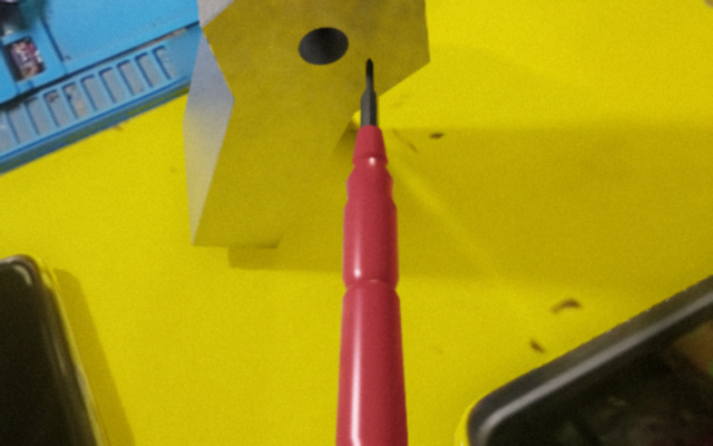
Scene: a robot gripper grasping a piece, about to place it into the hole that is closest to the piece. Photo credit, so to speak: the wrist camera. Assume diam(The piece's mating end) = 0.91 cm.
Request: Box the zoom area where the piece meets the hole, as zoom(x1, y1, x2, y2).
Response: zoom(270, 20, 500, 250)
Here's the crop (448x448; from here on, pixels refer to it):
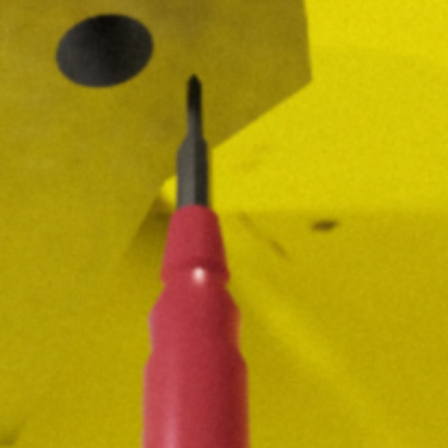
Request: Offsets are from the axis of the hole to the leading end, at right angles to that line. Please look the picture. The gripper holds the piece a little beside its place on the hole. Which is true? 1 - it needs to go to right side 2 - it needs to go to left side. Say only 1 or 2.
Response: 2
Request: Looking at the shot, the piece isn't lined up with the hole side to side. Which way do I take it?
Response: Left
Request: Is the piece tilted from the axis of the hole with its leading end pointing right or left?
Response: Right
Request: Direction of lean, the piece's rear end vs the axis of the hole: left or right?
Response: Left
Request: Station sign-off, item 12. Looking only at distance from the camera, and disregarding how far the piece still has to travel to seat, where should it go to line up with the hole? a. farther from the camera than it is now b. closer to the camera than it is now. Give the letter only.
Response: b
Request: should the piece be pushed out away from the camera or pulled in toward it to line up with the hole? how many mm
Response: pulled in toward the camera, 4.4 mm
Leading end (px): (193, 73)
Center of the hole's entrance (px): (104, 52)
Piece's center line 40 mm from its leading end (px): (195, 391)
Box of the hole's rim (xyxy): [55, 13, 153, 88]
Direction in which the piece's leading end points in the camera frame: [0.00, -0.86, 0.51]
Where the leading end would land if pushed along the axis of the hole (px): (190, 60)
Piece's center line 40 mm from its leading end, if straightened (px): (276, 381)
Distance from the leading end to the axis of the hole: 9.8 mm
